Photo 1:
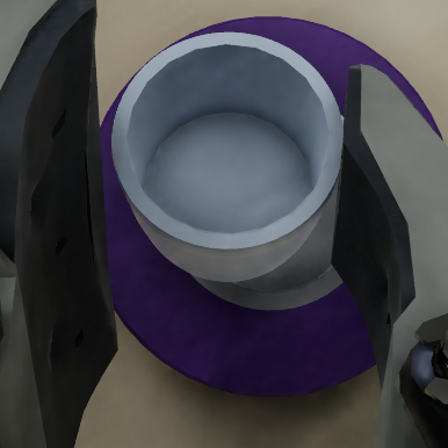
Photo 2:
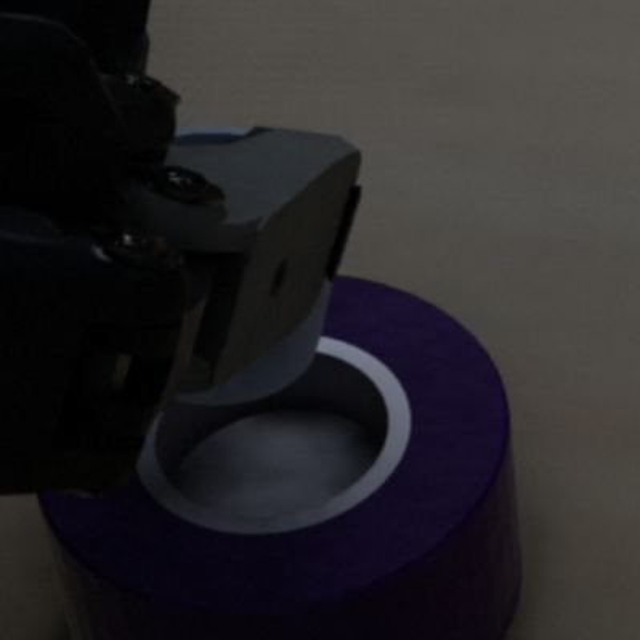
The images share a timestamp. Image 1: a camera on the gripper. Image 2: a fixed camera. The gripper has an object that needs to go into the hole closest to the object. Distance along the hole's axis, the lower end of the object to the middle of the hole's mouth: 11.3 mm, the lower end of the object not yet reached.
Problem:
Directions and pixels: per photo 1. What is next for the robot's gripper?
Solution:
Swing the object's top 13° toward the bottom of the picture, pivoting on its bottom. Shift the object 6.4 mm to the right and 1.6 mm toward the top of the picture. Then guide it straight in.
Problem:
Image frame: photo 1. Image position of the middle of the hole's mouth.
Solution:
[270, 194]
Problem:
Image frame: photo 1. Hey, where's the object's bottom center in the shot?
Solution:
[228, 196]
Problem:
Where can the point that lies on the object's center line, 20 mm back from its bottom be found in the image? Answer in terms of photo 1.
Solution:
[228, 142]
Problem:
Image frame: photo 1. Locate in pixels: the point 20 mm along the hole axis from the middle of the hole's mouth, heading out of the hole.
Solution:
[275, 177]
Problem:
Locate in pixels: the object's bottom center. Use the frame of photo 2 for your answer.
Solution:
[211, 350]
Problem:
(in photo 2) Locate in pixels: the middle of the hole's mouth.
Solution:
[271, 430]
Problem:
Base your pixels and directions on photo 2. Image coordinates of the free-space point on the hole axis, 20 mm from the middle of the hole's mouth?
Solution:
[252, 310]
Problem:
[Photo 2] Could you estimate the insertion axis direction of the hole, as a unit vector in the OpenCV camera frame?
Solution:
[0.04, 0.76, 0.65]
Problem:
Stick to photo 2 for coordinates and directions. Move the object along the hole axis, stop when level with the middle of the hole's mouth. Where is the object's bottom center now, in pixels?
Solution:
[223, 416]
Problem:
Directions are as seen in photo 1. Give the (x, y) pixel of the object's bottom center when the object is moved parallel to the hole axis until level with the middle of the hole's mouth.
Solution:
[228, 205]
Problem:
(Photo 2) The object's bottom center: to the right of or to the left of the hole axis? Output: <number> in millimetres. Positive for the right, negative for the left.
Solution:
-5.5
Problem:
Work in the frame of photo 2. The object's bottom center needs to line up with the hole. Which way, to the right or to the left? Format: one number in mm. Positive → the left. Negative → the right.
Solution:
-5.5
